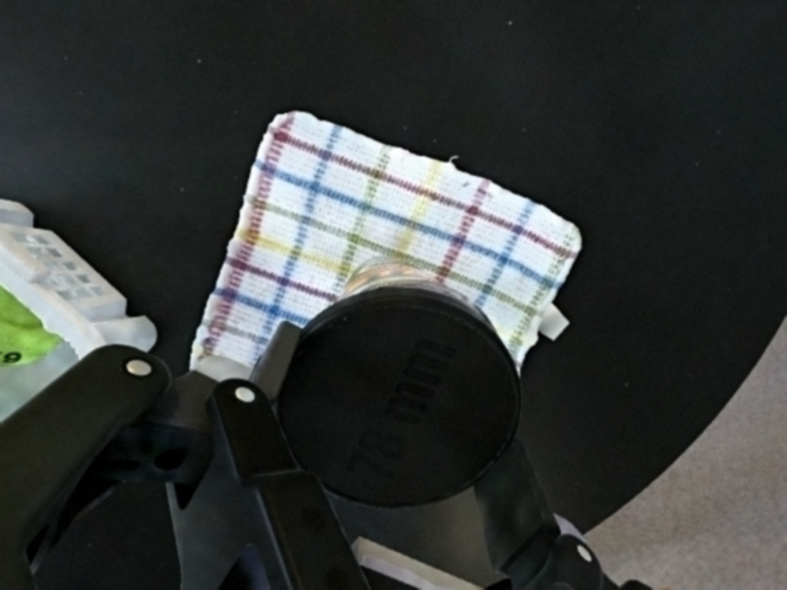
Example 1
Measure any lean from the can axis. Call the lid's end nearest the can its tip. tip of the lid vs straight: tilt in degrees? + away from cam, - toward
-11°
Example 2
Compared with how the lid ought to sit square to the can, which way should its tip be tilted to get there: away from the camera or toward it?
Away from the camera
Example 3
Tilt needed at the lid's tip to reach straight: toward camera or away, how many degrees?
Away, 11°
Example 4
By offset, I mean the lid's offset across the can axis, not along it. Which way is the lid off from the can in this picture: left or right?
left
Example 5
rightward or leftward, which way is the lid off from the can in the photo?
leftward
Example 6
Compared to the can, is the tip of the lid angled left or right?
Right.
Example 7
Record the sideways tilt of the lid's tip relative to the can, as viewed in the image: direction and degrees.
Right, 4°
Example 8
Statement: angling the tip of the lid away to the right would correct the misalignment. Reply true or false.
false
